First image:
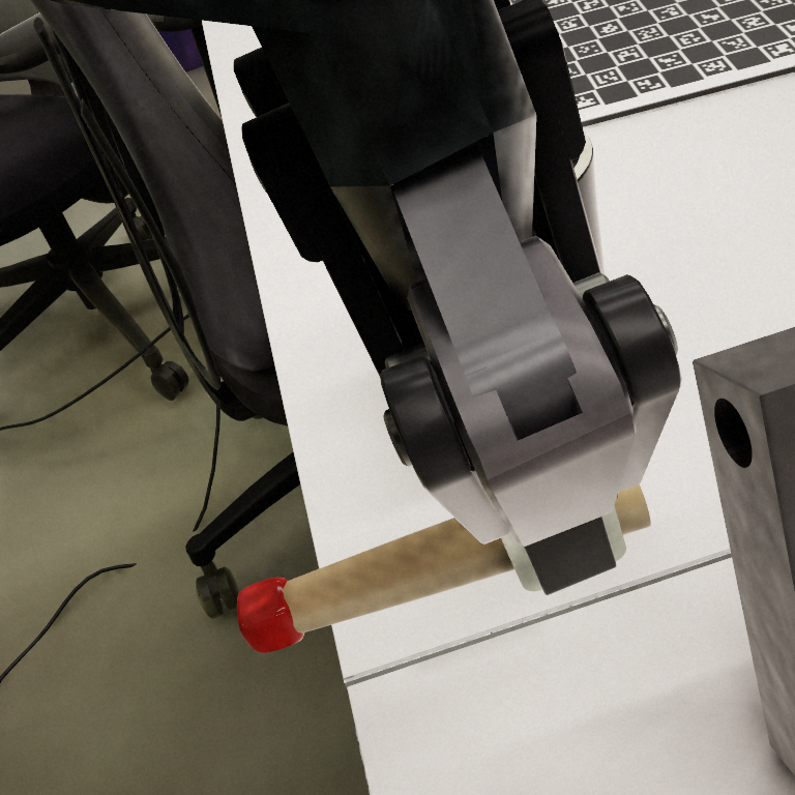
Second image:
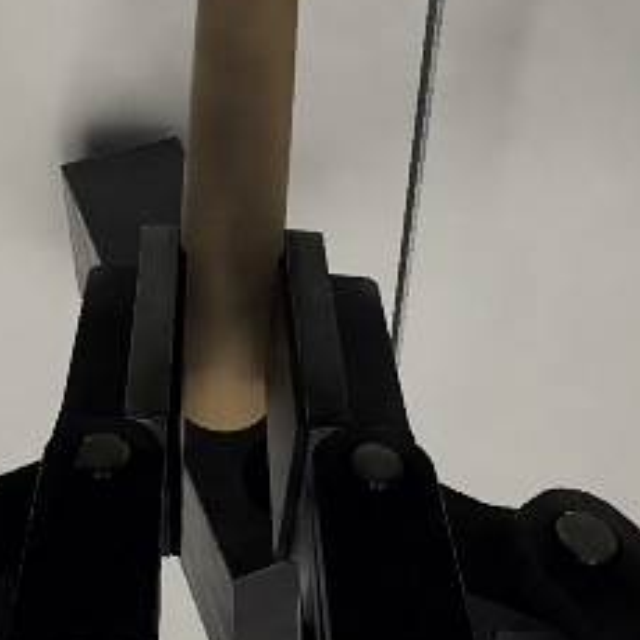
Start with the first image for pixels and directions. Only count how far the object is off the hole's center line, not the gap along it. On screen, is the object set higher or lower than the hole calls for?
lower

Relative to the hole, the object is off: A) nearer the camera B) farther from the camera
A

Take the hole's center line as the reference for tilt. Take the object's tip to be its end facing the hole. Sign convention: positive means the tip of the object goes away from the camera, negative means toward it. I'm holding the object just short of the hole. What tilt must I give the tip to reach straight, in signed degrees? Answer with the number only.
6
